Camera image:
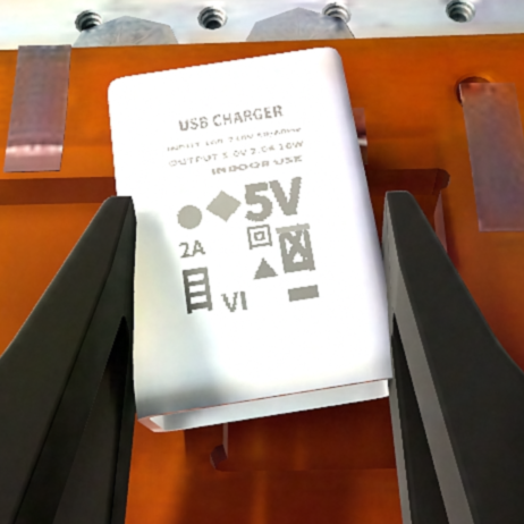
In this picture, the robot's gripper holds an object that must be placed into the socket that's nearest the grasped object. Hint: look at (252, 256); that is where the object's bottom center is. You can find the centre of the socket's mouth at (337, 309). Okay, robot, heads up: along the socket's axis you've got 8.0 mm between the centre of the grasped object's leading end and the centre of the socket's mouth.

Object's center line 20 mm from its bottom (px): (246, 223)
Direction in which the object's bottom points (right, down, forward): [0.03, 0.38, 0.93]
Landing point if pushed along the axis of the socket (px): (254, 275)
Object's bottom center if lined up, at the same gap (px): (338, 291)

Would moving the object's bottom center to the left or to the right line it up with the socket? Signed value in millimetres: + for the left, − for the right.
-13

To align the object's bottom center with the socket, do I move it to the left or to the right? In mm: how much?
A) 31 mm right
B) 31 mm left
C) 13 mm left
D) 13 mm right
D

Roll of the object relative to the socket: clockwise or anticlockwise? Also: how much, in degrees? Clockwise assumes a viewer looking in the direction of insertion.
Anticlockwise, 7.7°

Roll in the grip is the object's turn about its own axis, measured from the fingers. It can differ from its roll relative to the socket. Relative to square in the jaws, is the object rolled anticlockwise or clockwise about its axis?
Anticlockwise

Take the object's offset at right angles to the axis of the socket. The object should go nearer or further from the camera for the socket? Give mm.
Nearer, 6 mm.

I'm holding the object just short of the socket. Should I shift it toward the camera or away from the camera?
I should shift it toward the camera.

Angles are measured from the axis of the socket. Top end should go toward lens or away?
away

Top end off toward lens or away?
toward
